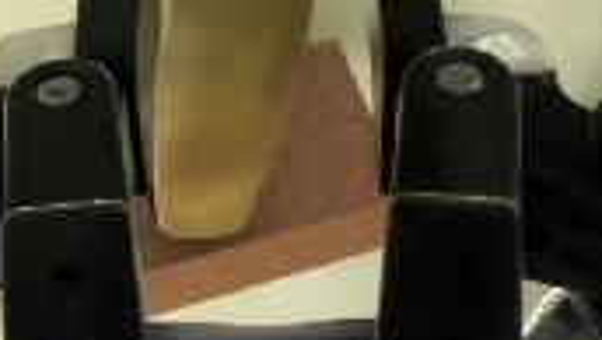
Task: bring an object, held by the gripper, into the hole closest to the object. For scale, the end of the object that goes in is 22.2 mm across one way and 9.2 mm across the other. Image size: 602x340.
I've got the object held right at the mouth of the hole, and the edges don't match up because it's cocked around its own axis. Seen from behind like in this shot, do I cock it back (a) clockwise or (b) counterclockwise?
b

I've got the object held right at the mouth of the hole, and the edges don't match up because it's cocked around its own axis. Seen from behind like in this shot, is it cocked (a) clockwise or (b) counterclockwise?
a

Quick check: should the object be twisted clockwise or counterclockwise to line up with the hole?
counterclockwise

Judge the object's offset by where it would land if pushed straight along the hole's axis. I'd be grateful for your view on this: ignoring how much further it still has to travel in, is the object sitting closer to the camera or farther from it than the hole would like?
closer

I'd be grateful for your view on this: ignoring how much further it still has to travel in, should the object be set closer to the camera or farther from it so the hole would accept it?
farther

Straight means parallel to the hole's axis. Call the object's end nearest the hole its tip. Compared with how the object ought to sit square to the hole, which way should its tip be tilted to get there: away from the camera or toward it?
Toward it
